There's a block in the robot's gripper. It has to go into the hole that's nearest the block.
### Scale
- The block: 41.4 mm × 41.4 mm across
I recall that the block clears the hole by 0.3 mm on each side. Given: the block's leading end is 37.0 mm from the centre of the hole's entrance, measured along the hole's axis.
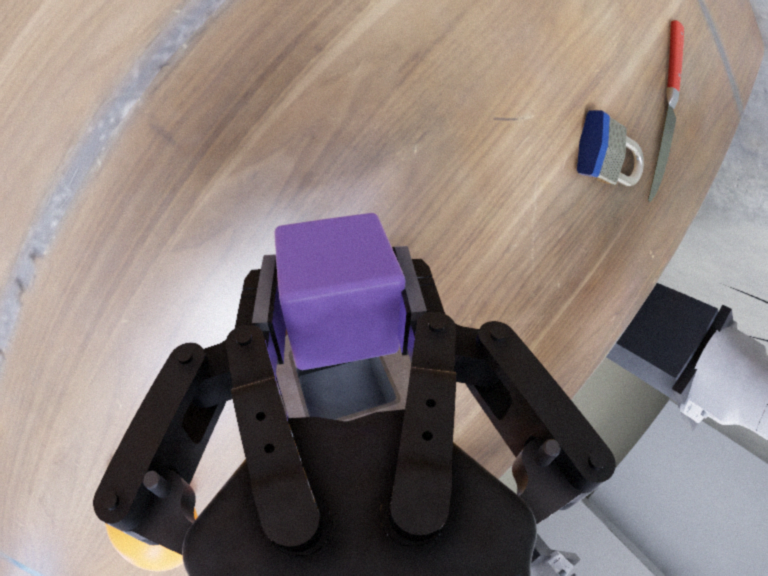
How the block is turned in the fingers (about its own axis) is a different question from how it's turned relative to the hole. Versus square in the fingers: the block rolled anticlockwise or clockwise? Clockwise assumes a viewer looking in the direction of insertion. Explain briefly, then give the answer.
Across its leading end, its midline runs from [292, 333] to [386, 317]
Square in the fingers, that would run from [292, 328] to [387, 321]
So it's rolled about 7° anticlockwise
Answer: Anticlockwise
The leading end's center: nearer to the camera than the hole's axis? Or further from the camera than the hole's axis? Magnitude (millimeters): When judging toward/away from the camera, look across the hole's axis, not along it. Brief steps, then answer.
Leading end at [339, 325], hole at [342, 376]
Gap along the axis ≈ 37.0 mm
Pushed straight in, it lands at [343, 369]
Its miss has a component of 6.3 px further from the camera
Scale that way ≈ 1.74 px/mm
Offset = 6.3 / 1.74 = 3.6 mm
Answer: 3.6 mm further
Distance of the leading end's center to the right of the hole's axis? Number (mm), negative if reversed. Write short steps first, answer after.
Leading end at [339, 325], hole at [342, 376]
Gap along the axis ≈ 37.0 mm
Pushed straight in, it lands at [343, 369]
Its miss has a component of 1.3 px to the right
Scale that way ≈ 2.02 px/mm
Offset = 1.3 / 2.02 = 0.6 mm
Answer: 0.6
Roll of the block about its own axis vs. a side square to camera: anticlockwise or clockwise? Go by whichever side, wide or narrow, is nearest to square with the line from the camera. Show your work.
Across its leading end, its midline runs from [292, 333] to [386, 317]
Square to the camera, that would run from [292, 328] to [387, 321]
So it's rolled about 6° anticlockwise
Answer: Anticlockwise
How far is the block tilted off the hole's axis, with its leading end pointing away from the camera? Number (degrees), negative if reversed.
-3
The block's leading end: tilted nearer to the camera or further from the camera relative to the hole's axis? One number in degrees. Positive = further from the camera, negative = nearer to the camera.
-3
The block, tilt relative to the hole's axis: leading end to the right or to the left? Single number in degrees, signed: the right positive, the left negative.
1
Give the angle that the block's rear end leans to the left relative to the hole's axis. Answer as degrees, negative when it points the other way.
1
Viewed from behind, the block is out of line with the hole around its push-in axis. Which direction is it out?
Clockwise
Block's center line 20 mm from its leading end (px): [337, 291]
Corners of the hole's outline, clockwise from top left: [291, 352], [368, 332], [397, 399], [312, 425]
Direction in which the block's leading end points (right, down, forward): [-0.03, 0.71, 0.70]
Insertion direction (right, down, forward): [-0.05, 0.67, 0.74]
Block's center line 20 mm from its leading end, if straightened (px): [337, 293]
